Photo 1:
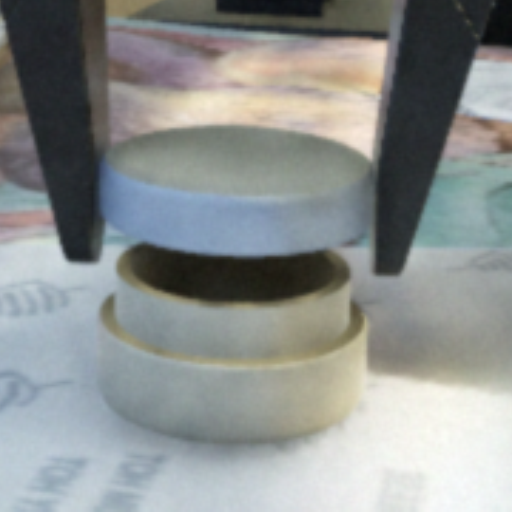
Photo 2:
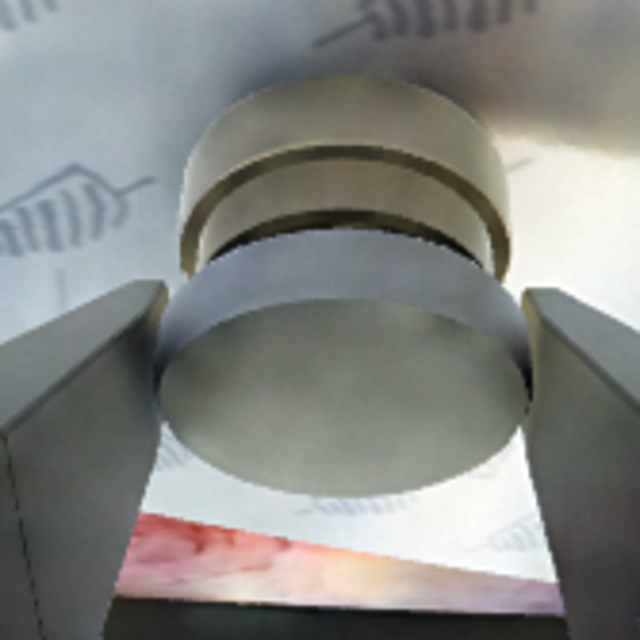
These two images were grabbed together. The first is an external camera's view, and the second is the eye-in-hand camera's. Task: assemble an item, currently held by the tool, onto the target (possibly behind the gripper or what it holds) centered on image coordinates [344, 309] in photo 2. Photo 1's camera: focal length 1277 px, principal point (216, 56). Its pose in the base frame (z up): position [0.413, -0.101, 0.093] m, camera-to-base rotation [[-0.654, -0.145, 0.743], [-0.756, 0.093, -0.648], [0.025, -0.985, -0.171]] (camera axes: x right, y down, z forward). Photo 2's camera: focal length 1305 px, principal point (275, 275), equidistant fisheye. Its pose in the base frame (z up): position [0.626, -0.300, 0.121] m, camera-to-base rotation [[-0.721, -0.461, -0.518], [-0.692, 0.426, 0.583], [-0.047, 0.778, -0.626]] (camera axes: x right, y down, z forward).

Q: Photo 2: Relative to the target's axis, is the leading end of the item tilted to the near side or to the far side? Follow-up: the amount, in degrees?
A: 1° to the near side
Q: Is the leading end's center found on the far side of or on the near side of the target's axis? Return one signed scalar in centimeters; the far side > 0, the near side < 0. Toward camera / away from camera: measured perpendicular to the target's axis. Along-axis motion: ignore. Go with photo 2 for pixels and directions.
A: -0.3
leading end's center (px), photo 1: (236, 212)
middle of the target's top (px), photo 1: (233, 265)
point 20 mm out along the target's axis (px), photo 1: (237, 129)
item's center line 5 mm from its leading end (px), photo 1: (237, 178)
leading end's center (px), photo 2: (344, 346)
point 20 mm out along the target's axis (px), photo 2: (340, 463)
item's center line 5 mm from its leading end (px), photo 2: (343, 385)
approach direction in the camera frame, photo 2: [0.05, -0.78, 0.63]
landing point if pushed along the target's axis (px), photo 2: (345, 293)
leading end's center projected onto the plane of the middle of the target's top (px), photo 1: (234, 259)
